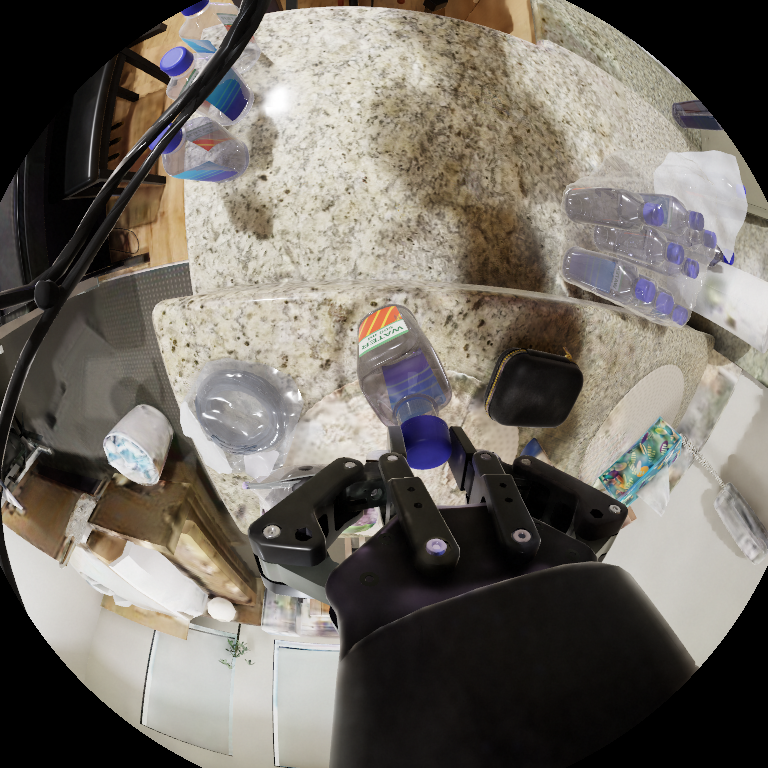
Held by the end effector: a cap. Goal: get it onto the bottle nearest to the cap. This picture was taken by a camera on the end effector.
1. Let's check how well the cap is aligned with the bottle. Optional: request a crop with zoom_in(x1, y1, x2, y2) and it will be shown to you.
zoom_in(390, 400, 490, 500)
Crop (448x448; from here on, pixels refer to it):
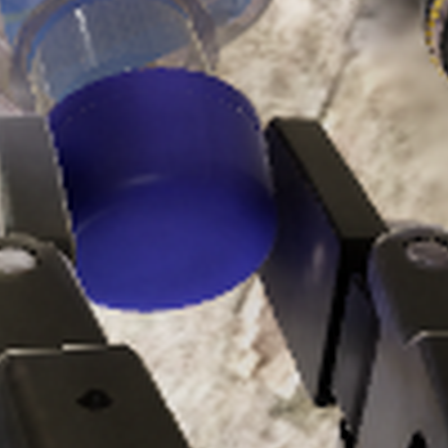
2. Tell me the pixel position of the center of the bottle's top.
(135, 126)
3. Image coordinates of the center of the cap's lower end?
(147, 146)
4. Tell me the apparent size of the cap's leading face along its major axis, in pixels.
231 px
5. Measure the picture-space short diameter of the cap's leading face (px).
150 px
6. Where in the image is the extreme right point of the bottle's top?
(222, 97)
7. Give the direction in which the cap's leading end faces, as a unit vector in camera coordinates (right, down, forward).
[-0.01, -0.63, 0.77]
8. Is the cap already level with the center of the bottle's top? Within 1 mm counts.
no
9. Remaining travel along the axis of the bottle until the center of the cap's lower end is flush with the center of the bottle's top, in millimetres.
7.7 mm
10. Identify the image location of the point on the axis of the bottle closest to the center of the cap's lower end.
(146, 162)
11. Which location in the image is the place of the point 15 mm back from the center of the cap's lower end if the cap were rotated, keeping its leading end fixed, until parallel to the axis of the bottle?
(172, 223)
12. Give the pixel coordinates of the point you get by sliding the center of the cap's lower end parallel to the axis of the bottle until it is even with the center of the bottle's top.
(135, 110)
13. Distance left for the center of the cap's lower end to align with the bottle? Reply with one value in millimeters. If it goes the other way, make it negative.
0.8
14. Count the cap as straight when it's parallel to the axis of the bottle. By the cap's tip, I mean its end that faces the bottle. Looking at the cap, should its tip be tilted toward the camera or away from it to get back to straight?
away
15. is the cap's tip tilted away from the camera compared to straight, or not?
no
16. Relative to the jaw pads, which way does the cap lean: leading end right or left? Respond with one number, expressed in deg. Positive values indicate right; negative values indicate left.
0.0
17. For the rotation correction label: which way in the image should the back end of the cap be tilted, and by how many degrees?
Right, 7.7°
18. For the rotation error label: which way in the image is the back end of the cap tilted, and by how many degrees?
Left, 7.7°
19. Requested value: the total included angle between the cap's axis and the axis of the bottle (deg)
9.8°
